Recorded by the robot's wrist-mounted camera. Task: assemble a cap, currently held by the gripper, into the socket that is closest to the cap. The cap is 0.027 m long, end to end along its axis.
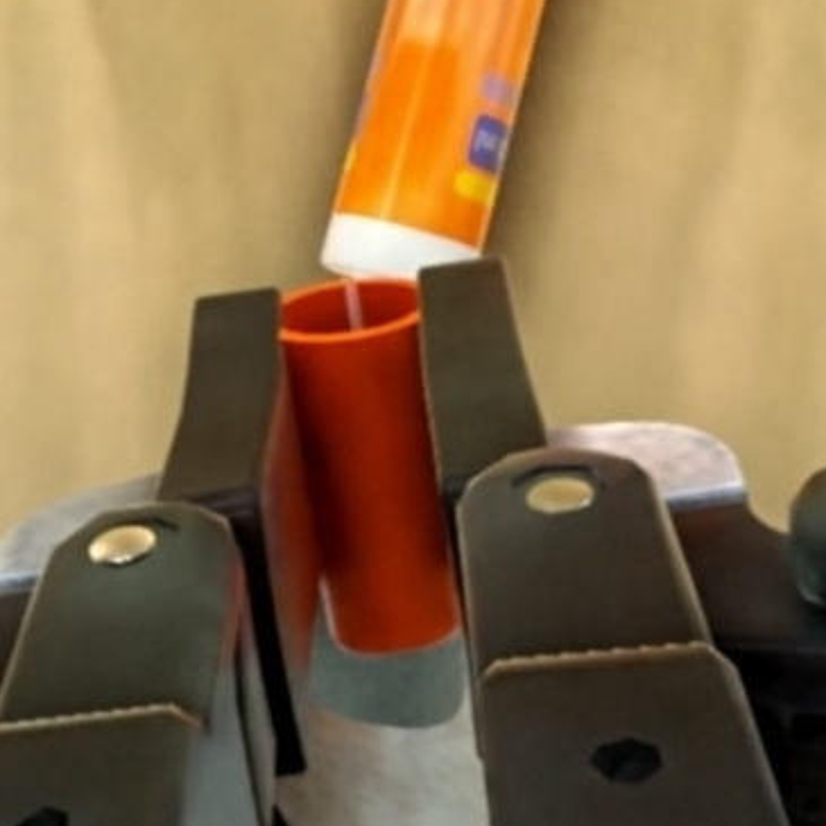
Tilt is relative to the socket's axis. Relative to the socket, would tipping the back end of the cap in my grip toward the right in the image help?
Yes

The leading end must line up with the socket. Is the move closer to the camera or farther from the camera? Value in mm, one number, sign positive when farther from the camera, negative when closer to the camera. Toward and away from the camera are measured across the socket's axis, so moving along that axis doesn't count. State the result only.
1.6

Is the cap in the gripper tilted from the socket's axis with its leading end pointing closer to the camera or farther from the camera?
Closer
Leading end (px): (395, 624)
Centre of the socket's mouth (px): (375, 655)
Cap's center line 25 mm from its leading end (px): (353, 335)
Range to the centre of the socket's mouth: 16.6 cm
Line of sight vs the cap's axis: 63°
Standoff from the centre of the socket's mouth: 5.3 mm
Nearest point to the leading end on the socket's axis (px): (390, 609)
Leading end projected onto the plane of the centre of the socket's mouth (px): (380, 671)
